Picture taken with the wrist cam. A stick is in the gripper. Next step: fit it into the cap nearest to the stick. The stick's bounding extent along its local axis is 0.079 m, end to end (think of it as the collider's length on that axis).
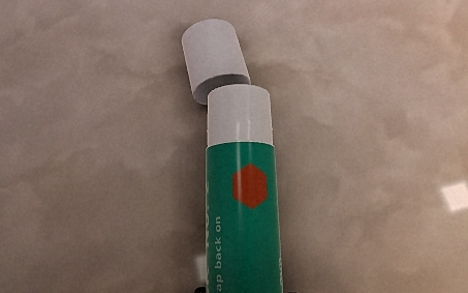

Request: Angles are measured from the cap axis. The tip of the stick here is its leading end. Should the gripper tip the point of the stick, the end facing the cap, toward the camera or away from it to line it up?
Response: Away from it
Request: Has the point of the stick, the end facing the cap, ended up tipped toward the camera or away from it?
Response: Toward the camera
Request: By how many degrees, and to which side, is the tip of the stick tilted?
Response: 13° to the right
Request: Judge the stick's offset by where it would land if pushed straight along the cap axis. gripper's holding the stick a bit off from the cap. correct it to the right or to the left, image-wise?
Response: to the left
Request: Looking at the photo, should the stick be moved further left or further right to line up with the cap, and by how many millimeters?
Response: Further left, 4.4 mm
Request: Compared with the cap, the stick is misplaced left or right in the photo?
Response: Right
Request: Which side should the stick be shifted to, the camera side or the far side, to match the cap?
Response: The far side, 11.2 mm.
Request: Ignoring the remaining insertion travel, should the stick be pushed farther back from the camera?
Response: Yes.
